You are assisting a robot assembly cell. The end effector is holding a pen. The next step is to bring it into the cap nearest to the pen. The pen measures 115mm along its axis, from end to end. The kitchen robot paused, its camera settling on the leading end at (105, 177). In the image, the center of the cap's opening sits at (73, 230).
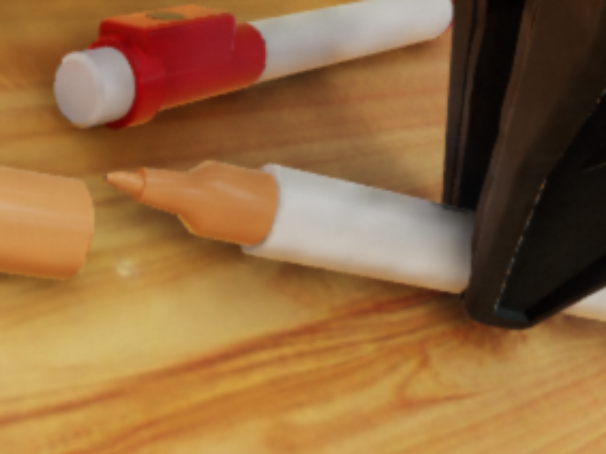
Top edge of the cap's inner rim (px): (80, 187)
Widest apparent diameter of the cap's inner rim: 86 px
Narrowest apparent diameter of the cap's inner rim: 35 px
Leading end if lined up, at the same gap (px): (111, 236)
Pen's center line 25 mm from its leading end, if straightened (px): (258, 204)

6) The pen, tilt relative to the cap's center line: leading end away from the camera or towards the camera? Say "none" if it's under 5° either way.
none

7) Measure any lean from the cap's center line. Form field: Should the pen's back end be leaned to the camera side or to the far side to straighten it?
The back end should be leaned 3° to the far side.

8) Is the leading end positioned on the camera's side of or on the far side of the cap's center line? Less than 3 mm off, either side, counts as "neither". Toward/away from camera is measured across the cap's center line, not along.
Far side

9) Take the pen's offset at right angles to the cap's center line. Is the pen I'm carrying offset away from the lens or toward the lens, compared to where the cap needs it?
It's offset away from the lens.

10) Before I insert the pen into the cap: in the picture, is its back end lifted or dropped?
Dropped

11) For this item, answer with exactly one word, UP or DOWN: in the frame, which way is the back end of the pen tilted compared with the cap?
DOWN
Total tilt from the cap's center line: 4°
